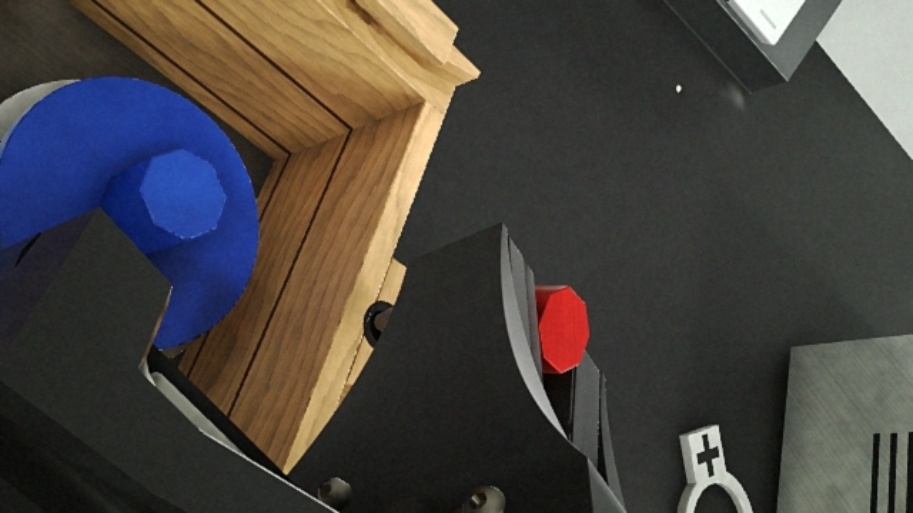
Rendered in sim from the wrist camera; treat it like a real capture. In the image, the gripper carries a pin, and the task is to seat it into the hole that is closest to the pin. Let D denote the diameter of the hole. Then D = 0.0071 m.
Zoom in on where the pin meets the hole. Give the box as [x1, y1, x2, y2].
[310, 250, 460, 400]
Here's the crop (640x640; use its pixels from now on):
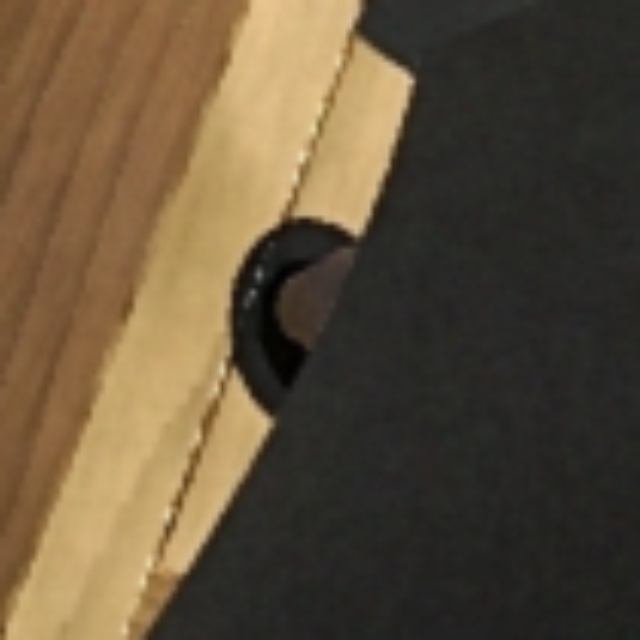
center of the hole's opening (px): (316, 329)
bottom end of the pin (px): (296, 306)
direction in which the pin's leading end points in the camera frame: [-0.75, 0.01, 0.67]
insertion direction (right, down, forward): [-0.70, 0.16, 0.70]
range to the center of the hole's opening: 20.3 cm
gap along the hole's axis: 3.4 mm
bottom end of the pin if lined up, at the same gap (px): (363, 321)
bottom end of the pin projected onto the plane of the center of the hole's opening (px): (249, 314)
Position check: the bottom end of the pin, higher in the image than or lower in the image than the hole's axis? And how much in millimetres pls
1.2 mm higher
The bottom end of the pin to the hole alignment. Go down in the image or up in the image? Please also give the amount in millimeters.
1.2 mm down
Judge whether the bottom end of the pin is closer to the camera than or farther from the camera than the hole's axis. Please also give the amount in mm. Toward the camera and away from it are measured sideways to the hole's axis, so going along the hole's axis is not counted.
4.0 mm closer
